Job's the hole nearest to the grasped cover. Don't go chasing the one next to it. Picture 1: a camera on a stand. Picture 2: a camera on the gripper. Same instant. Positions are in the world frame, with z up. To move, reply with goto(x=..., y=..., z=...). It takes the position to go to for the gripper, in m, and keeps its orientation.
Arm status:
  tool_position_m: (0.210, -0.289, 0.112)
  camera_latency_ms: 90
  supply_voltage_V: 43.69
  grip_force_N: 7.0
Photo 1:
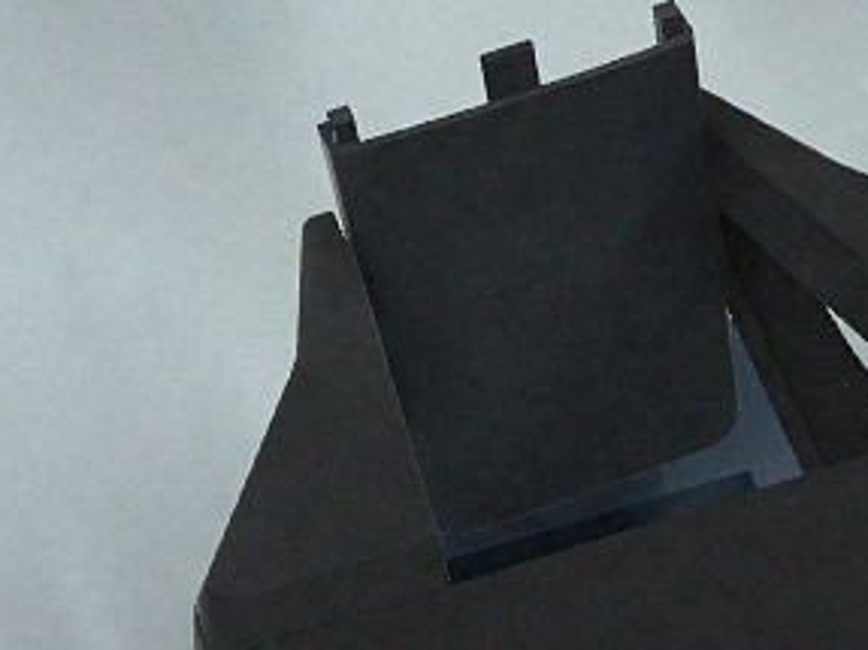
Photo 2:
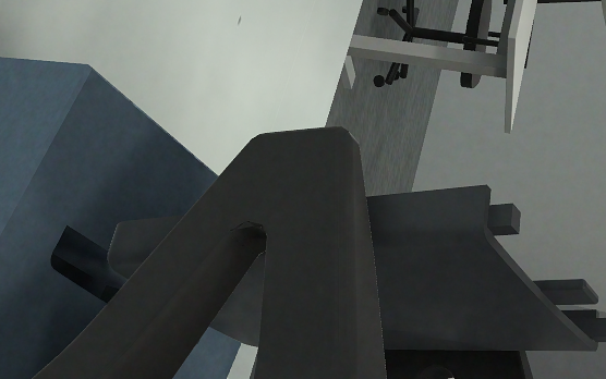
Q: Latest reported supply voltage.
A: 43.69 V
